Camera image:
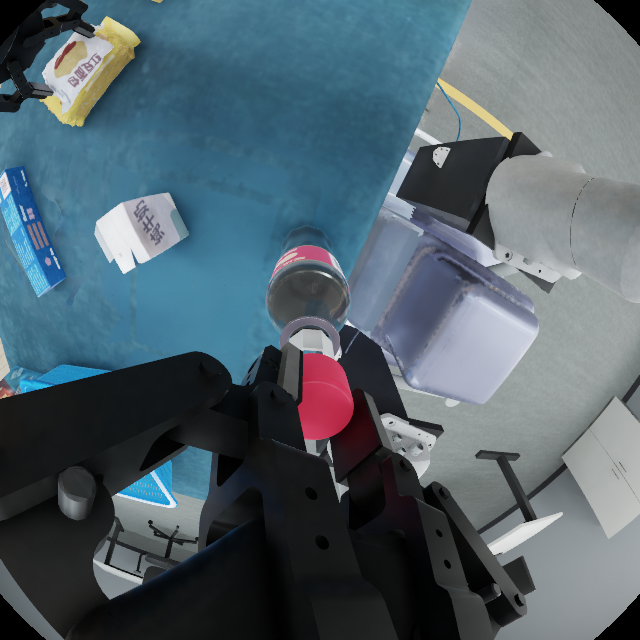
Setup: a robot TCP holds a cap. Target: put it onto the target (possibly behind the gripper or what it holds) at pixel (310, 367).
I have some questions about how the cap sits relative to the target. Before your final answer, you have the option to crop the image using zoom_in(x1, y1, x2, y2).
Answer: zoom_in(250, 290, 410, 450)
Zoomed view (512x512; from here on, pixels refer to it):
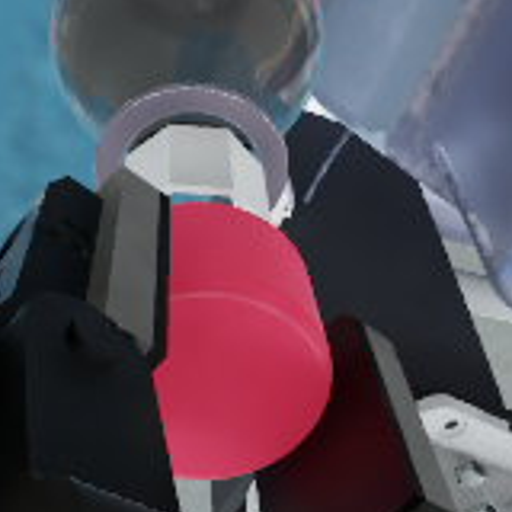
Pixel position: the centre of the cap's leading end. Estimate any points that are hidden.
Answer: (199, 302)
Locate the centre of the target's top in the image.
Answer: (194, 247)
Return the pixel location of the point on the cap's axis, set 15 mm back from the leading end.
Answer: (203, 366)
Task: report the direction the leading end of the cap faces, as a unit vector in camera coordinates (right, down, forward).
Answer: [-0.06, -0.32, 0.95]
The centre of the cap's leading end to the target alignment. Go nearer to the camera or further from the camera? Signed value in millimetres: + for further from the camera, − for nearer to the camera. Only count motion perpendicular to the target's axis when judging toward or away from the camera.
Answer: +6.0
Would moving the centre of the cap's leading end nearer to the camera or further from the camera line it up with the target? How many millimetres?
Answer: 6.0 mm further
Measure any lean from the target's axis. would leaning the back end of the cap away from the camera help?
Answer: yes
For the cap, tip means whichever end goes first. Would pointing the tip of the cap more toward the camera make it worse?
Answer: No
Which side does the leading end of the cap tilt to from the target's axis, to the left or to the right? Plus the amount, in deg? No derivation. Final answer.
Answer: 1° left
